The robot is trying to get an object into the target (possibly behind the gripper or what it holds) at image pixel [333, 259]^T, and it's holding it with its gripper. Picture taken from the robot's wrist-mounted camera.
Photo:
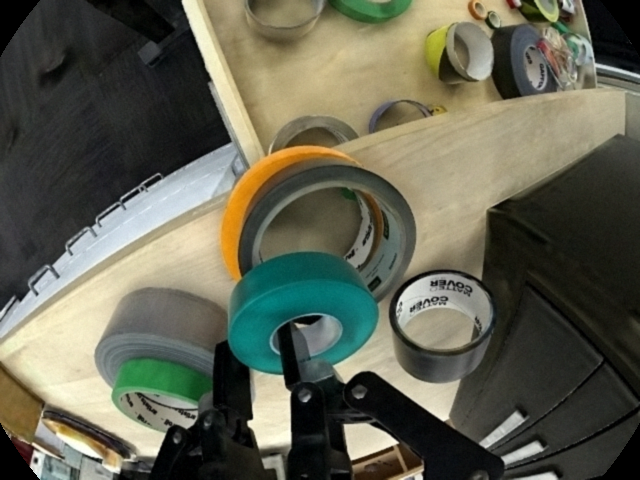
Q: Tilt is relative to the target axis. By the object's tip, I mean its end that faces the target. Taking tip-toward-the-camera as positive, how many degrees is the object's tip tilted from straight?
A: 4 degrees

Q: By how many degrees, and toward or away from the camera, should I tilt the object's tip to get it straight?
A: 4 degrees, away from the camera.

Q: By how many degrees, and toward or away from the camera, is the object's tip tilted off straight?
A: 4 degrees, toward the camera.

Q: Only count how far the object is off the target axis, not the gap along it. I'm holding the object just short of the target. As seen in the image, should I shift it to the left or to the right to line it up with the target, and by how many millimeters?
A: To the right, 25 mm

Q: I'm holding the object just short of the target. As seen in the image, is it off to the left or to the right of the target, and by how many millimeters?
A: To the left, 25 mm

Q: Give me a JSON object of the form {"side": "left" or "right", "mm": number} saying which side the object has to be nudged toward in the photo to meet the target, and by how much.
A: {"side": "right", "mm": 25}

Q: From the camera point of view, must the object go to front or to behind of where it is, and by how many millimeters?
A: To front, 18 mm

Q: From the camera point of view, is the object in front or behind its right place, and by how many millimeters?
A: Behind, 18 mm
